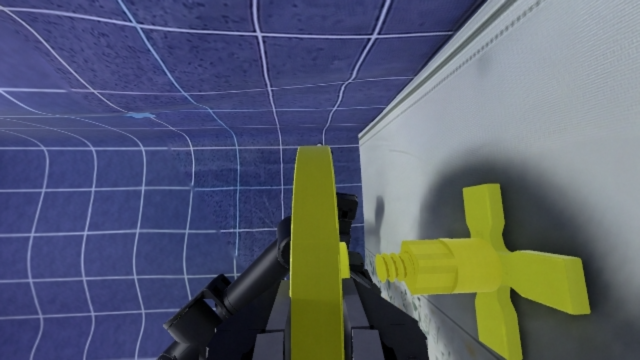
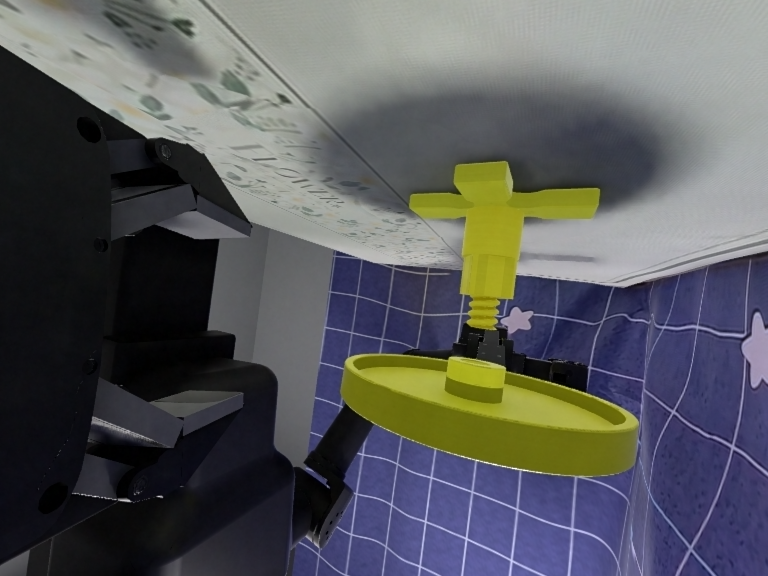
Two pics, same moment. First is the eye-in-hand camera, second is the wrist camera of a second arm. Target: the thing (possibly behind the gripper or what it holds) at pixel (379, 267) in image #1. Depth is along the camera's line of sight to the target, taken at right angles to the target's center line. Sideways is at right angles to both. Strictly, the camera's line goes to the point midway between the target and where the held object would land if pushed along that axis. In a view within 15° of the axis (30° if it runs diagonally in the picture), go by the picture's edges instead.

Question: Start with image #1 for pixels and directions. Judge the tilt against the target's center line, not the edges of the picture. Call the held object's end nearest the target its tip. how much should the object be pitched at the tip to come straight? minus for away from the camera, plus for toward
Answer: -3.5°
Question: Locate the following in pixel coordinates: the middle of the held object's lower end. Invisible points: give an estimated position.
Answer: (346, 269)
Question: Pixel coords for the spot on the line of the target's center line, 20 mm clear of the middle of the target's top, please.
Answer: (354, 268)
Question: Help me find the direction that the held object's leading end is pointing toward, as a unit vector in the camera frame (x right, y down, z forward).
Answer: [1.00, -0.02, 0.02]
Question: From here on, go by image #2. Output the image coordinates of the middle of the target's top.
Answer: (482, 327)
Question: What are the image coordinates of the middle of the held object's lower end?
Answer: (476, 362)
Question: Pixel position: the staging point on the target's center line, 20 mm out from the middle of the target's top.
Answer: (479, 354)
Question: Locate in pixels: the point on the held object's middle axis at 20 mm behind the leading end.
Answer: (473, 389)
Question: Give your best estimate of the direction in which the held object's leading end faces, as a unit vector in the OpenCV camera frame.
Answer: [0.15, -0.99, 0.07]
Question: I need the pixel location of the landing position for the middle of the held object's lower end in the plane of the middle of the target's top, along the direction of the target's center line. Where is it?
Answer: (480, 327)
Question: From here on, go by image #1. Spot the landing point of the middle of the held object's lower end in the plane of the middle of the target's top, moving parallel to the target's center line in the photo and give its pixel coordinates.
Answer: (378, 267)
